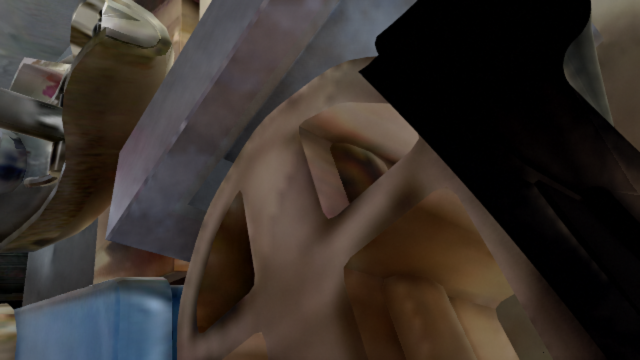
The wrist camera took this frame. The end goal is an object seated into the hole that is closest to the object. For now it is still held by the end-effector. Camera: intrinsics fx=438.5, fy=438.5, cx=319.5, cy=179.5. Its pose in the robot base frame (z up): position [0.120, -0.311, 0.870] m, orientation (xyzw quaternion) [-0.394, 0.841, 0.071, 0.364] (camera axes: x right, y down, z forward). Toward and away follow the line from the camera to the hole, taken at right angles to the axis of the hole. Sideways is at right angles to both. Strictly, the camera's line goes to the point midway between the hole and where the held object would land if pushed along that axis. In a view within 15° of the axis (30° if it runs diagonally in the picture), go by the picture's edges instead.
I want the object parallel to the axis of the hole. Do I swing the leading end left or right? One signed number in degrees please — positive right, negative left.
-2
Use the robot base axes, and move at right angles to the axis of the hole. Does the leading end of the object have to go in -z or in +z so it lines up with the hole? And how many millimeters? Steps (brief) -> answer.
Move right ≈ 4.6 mm, along [-0.13, -0.87, -0.48]
Move away from the camera ≈ 0.6 mm, along [-0.23, 0.50, -0.84]
z: 4.6 × -0.48 + 0.6 × -0.84 = -2.7 mm
=> -z, 2.7 mm
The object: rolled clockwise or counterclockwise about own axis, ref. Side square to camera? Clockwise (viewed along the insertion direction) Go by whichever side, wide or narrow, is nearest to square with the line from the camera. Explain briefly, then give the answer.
Across its leading end, its midline runs from (301, 189) to (367, 125)
Square to the camera, that would run from (286, 175) to (380, 141)
So it's rolled about 34° counterclockwise
=> counterclockwise
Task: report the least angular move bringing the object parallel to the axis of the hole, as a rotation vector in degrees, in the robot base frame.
[1, 4, 5]
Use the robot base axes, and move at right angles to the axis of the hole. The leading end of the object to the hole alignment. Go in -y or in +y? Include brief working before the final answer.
Move right ≈ 4.6 mm, along [-0.13, -0.87, -0.48]
Move away from the camera ≈ 0.6 mm, along [-0.23, 0.50, -0.84]
y: 4.6 × -0.87 + 0.6 × 0.5 = -3.7 mm
=> -y
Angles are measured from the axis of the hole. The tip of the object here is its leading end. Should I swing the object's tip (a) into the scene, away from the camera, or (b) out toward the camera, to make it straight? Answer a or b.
a
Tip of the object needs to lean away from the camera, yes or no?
Yes
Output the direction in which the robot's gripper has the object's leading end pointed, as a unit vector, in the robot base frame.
[0.98, -0.09, -0.20]
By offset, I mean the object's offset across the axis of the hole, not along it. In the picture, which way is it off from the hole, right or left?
left
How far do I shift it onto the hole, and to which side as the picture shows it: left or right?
4.6 mm to the right
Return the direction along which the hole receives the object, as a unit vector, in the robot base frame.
[0.96, 0.00, -0.26]
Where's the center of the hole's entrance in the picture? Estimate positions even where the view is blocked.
(347, 133)
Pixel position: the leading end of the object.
(332, 158)
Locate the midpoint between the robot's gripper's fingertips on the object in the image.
(402, 358)
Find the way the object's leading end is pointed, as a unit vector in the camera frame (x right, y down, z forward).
[-0.23, -0.72, 0.65]
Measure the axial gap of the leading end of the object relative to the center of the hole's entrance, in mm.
5.6 mm
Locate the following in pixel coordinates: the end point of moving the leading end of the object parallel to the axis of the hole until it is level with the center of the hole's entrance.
(325, 141)
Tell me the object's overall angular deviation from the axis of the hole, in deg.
6°
